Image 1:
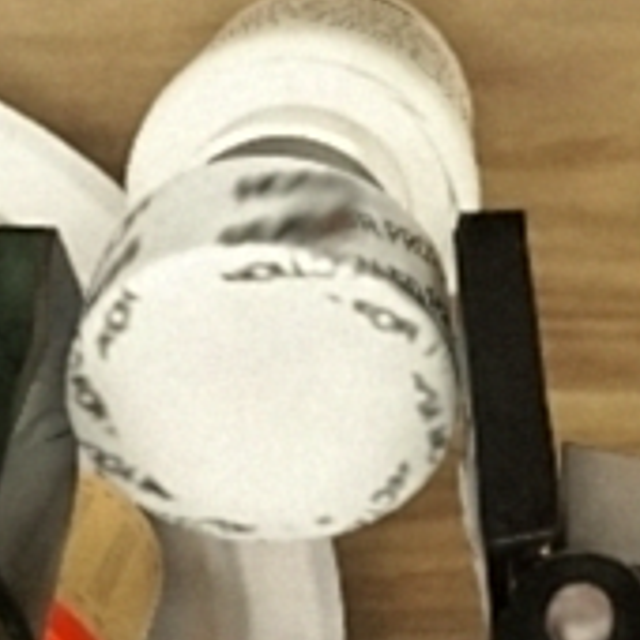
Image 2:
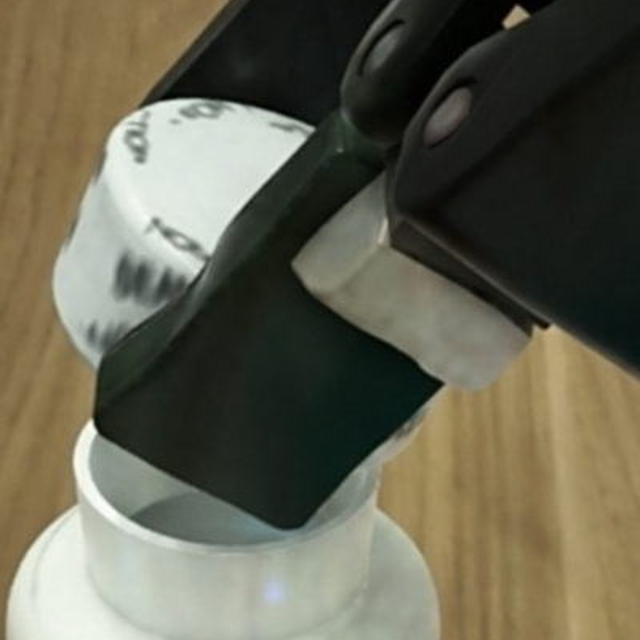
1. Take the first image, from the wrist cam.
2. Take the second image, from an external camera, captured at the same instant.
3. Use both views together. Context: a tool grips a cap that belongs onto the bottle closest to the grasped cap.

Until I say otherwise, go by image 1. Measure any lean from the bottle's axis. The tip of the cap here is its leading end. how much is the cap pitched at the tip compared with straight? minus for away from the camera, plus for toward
+20°

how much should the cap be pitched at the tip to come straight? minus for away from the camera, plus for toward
-20°

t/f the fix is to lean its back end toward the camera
true

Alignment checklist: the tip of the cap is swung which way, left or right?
left
